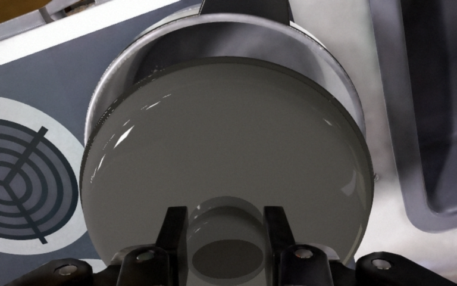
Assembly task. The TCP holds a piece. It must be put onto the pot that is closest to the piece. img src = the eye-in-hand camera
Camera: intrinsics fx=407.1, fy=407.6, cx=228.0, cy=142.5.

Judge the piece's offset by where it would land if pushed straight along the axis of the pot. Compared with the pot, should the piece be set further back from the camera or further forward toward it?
Further forward

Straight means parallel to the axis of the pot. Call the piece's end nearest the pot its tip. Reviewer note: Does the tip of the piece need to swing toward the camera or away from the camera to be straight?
The tip needs to swing 3.4° toward the camera.
